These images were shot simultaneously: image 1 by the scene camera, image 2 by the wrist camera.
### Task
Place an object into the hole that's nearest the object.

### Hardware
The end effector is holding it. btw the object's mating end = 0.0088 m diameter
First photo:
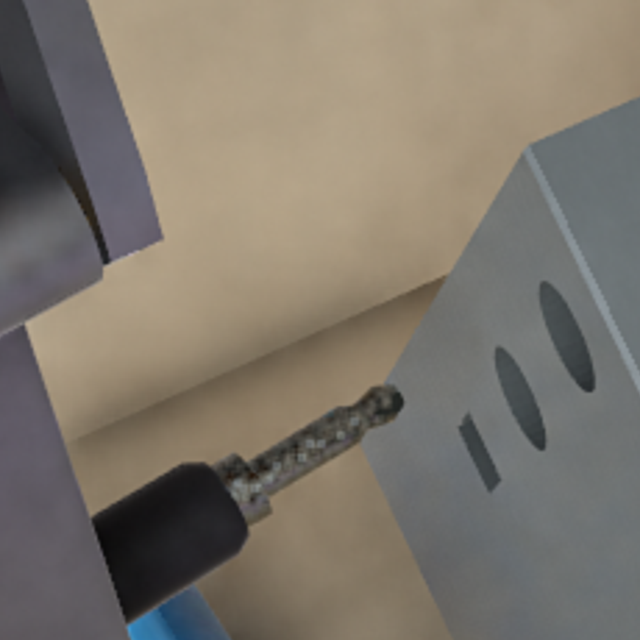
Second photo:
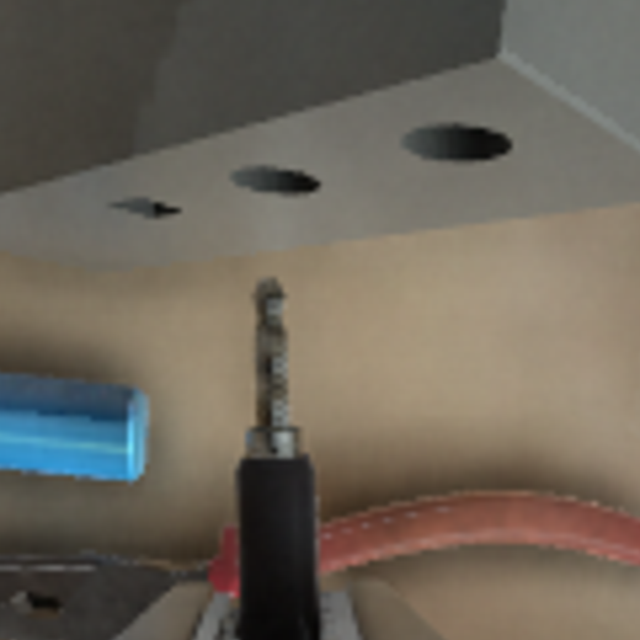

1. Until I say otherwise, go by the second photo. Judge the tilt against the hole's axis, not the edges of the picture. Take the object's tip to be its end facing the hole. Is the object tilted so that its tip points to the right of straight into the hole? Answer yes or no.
no
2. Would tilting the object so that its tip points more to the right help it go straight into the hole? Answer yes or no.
yes
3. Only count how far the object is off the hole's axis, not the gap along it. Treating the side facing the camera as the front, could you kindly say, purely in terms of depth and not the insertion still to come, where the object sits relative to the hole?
In front of it
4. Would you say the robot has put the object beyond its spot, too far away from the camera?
No
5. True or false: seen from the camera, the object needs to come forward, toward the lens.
False
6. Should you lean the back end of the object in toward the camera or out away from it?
toward
